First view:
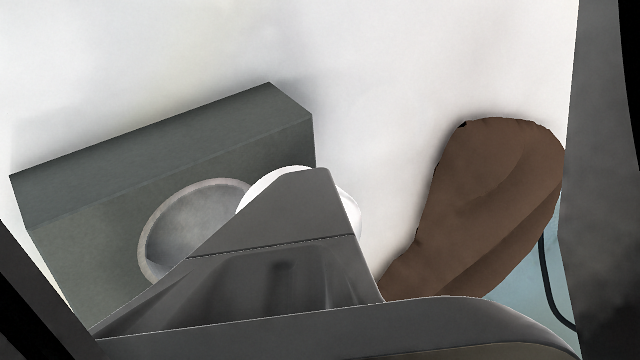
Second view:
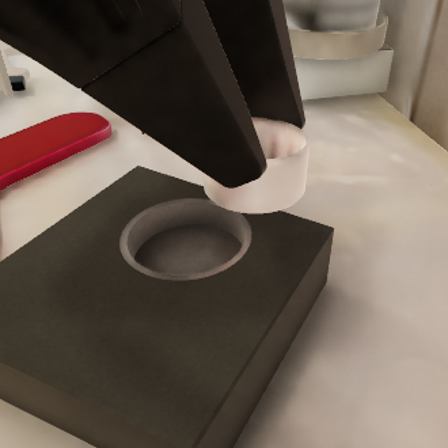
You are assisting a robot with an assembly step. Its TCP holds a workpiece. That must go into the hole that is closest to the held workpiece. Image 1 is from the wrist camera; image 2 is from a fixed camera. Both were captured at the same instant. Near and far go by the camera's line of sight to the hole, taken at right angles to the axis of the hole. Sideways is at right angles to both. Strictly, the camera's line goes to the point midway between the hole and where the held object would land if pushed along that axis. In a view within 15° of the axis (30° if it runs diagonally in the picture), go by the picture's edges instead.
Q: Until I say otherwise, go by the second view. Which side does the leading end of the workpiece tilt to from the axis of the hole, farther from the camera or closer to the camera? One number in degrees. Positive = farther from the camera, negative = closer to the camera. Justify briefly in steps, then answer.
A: Leading end at [255, 189]
10 mm back along its center line: [254, 155]
If it were straight, that would be at [255, 156]
The difference has a component of 1.9 px farther from the camera
At about 2.0 px/mm, that's 1.9 / 2.0 = 1.0 mm
Its back end leans asin(1.0 / 10) = 6° that way, so its leading end points closer to the camera
So: -6
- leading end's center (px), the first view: [282, 212]
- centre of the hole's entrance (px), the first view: [206, 237]
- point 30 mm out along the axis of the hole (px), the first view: [259, 311]
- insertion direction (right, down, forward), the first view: [-0.56, -0.50, 0.67]
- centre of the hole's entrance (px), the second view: [187, 235]
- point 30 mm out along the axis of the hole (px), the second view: [174, 140]
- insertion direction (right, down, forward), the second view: [-0.08, 0.74, 0.67]
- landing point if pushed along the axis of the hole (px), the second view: [255, 231]
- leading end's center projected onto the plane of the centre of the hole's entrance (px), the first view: [254, 182]
